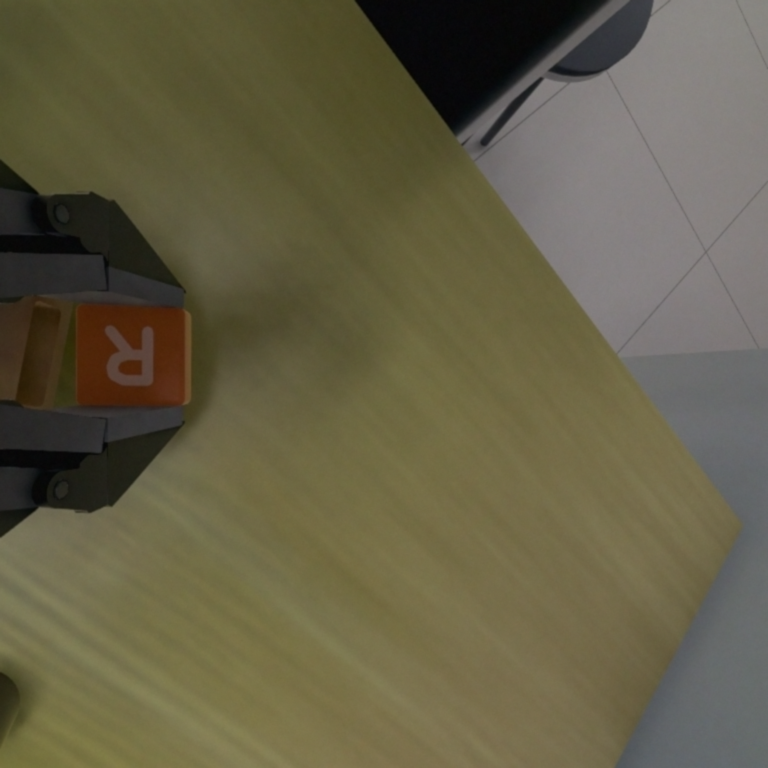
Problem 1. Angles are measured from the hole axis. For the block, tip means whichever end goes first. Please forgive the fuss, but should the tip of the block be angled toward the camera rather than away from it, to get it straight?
No

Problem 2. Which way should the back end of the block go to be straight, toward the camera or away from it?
Toward the camera, by 5°.

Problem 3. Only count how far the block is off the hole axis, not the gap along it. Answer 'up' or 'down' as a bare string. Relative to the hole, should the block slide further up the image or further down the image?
down

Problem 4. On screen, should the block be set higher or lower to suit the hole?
lower

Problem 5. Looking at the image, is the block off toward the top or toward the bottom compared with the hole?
It's off toward the top of the image.

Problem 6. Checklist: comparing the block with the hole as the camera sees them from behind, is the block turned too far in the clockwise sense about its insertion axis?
No

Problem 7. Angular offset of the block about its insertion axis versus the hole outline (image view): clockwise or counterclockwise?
counterclockwise

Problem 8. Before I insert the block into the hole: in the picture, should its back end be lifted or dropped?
Dropped

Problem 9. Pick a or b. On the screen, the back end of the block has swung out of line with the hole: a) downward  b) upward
b

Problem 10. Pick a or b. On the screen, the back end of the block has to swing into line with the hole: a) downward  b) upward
a
